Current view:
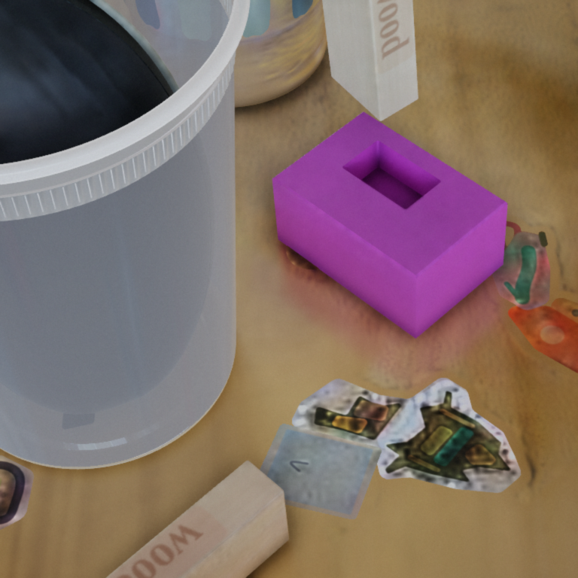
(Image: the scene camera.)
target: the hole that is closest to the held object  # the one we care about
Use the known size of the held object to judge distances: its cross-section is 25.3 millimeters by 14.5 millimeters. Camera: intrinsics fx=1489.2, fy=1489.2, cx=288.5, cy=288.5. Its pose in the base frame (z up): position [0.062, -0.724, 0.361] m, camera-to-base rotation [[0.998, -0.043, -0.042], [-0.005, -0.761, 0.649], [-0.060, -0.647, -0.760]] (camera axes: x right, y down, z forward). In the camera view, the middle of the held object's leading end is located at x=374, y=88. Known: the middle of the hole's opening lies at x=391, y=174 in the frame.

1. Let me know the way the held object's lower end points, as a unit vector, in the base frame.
[0.05, 0.06, -1.00]

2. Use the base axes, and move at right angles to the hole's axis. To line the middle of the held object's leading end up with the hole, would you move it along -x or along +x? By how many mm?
+x, 4.4 mm

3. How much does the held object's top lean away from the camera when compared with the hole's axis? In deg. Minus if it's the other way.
-3

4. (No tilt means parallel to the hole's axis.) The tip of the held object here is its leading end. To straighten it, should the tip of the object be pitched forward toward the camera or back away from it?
The tip should be pitched forward toward the camera.

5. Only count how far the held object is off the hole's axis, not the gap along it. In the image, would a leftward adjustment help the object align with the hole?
No

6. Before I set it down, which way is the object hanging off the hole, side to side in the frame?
Left

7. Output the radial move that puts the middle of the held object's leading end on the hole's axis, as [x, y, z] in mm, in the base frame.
[4.4, -9.3, 0.0]

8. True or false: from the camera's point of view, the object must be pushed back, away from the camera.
False

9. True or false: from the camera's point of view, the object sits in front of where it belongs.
False

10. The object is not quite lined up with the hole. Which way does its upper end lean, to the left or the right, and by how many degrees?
To the left, 3°

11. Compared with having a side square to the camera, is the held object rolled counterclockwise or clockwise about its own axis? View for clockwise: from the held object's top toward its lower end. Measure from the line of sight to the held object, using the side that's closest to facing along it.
Counterclockwise

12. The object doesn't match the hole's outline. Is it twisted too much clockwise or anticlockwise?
clockwise

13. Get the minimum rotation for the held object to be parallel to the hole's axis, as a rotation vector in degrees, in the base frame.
[-3, 3, 0]
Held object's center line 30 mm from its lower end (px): x=367, y=13
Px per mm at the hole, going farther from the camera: 2.3
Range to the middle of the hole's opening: 46.7 cm
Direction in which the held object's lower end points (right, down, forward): [0.11, 0.60, 0.79]
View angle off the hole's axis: 45°
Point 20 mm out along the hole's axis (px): x=390, y=127
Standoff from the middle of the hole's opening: 27.8 mm
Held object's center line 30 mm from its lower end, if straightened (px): x=372, y=9
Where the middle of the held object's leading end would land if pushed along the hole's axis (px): x=375, y=154
